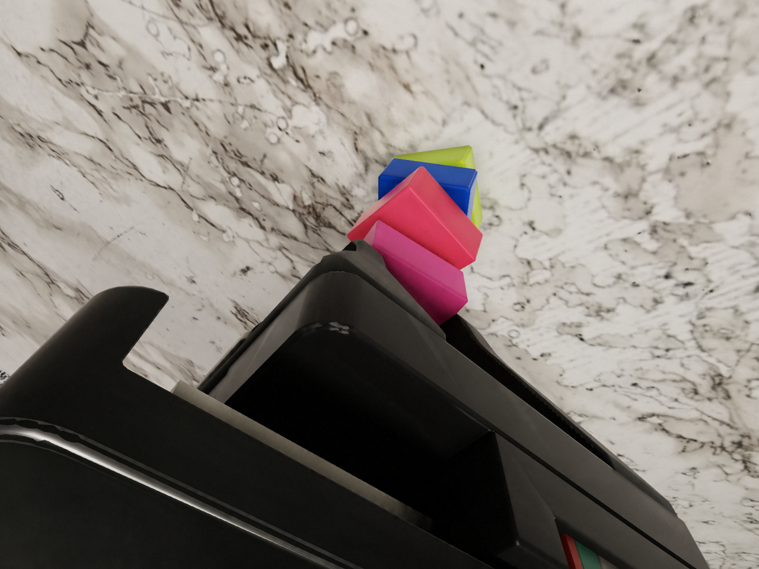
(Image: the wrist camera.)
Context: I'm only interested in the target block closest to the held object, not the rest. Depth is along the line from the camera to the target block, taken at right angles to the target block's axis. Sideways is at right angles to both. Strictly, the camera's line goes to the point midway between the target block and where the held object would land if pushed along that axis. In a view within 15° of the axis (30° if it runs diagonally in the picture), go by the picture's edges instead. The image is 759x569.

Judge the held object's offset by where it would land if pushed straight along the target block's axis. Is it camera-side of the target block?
No.

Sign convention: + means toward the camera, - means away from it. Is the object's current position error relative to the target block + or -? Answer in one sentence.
The error is -.

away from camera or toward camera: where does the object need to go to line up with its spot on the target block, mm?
toward camera, 4.9 mm

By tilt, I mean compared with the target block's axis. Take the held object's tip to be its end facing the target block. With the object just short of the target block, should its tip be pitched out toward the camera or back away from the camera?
Out toward the camera

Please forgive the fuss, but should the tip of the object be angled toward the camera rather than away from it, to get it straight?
Yes

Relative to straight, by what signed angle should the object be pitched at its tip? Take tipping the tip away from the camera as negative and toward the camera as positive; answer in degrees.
+10°

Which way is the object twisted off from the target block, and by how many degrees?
Counterclockwise, 12°

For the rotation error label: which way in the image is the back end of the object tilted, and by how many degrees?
Right, 13°
